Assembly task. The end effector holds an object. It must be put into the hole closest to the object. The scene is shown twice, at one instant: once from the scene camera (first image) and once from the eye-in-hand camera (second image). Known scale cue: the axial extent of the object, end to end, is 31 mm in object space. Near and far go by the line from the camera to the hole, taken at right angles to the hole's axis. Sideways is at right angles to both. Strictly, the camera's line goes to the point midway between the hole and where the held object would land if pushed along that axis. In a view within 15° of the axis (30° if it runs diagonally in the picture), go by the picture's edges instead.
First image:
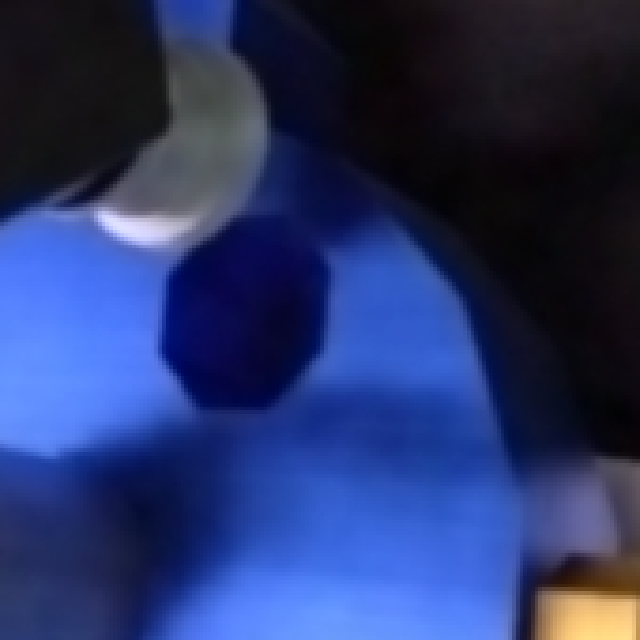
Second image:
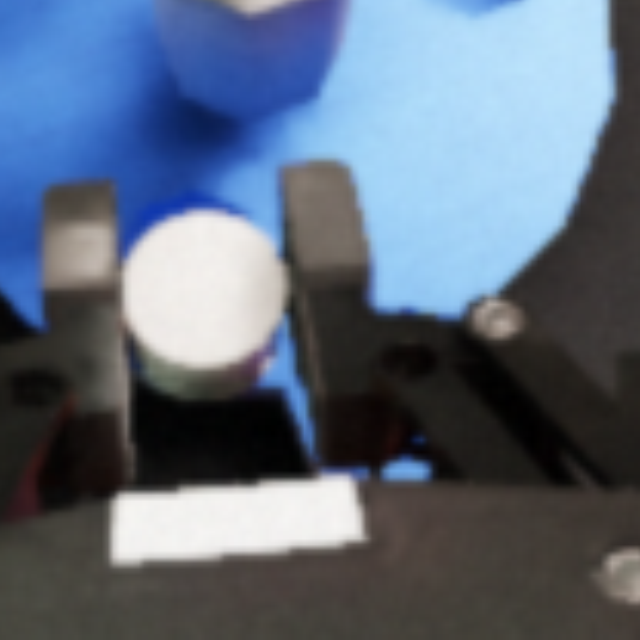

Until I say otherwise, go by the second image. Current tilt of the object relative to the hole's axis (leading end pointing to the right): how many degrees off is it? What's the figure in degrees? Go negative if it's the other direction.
-1

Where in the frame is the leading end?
(206,333)

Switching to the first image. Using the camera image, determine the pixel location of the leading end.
(191,151)

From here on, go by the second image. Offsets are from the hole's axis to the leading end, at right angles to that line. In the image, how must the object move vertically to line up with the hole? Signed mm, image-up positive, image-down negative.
+11.4 mm

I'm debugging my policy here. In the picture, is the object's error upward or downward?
Downward

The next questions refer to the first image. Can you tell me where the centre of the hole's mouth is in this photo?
(241,312)

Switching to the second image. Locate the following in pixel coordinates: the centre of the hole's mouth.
(191,261)

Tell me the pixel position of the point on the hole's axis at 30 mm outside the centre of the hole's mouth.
(184,225)

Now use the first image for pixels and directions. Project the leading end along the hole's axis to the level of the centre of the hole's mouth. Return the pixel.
(271,193)

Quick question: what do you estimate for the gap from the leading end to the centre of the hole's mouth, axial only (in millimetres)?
13.0 mm

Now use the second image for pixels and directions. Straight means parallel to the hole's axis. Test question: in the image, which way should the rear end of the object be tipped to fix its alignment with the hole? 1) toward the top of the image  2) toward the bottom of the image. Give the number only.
2

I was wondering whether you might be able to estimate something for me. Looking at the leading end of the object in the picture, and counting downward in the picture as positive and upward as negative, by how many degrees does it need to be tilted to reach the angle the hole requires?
-3°

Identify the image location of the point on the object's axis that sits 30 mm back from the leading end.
(204,290)

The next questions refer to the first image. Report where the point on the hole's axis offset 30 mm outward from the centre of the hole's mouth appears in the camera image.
(28,227)

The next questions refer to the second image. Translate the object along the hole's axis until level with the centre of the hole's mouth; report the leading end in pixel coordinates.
(208,343)

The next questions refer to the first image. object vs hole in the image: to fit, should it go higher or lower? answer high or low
low

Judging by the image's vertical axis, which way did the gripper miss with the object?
Up
